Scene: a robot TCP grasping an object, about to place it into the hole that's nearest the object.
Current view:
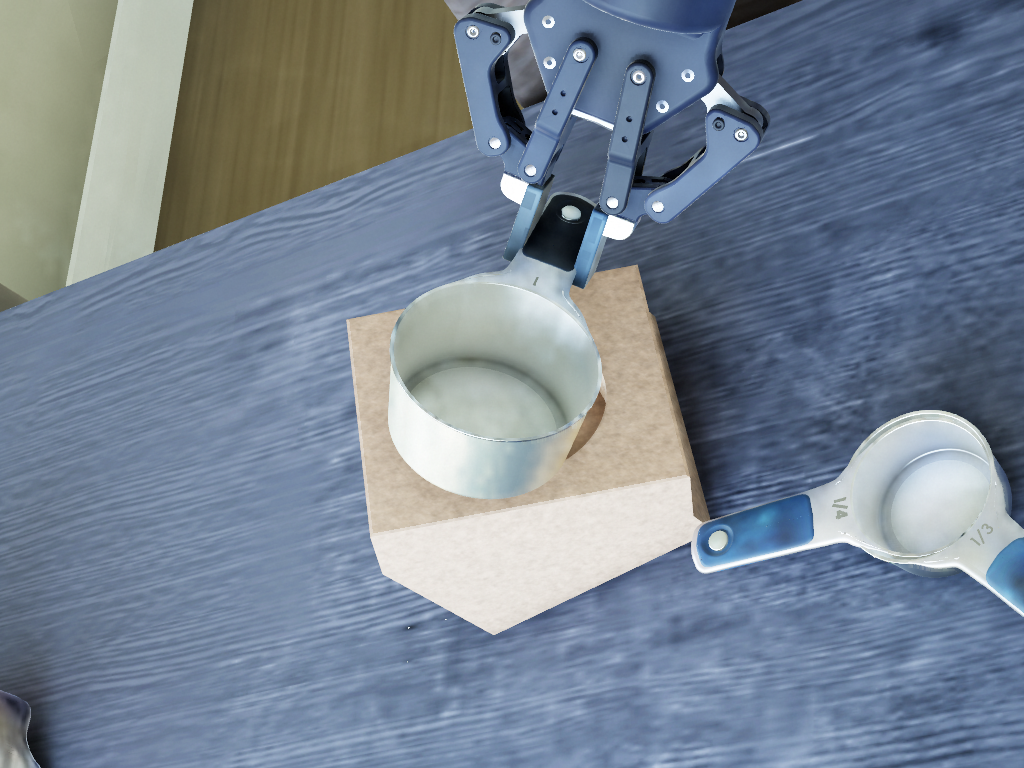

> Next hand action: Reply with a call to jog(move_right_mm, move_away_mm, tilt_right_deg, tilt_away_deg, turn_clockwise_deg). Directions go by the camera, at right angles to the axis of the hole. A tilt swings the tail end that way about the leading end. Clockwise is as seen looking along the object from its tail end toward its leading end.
jog(16.8, 29.9, -17, 0, 0)
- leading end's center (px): (479, 427)
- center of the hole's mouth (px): (513, 400)
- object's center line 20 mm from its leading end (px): (486, 397)
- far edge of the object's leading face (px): (464, 358)
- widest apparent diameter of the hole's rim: 187 px
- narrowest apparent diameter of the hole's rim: 146 px
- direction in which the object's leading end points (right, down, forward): [-0.17, 0.65, 0.74]
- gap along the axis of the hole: 25 mm
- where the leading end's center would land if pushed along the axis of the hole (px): (487, 461)
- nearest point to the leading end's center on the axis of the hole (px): (506, 365)
